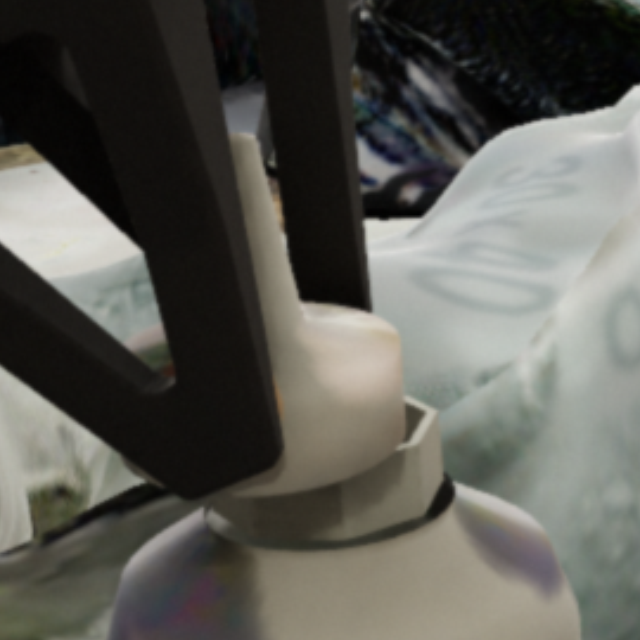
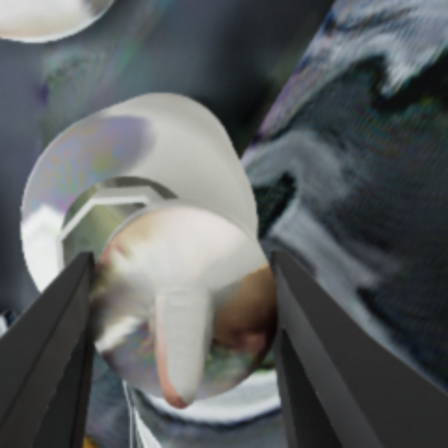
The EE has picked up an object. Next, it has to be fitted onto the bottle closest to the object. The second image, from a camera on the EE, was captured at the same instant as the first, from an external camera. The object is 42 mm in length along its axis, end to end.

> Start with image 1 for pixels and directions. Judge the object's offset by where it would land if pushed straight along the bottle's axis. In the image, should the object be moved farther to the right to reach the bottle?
Yes
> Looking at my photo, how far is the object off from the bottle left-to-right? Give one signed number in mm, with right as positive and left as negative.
-8 mm
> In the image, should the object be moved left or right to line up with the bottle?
Right
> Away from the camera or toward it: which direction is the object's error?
Toward the camera.
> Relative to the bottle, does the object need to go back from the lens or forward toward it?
Back from the lens, 11 mm.
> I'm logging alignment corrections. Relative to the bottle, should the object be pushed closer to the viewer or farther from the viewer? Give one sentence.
It should be pushed farther from the viewer.
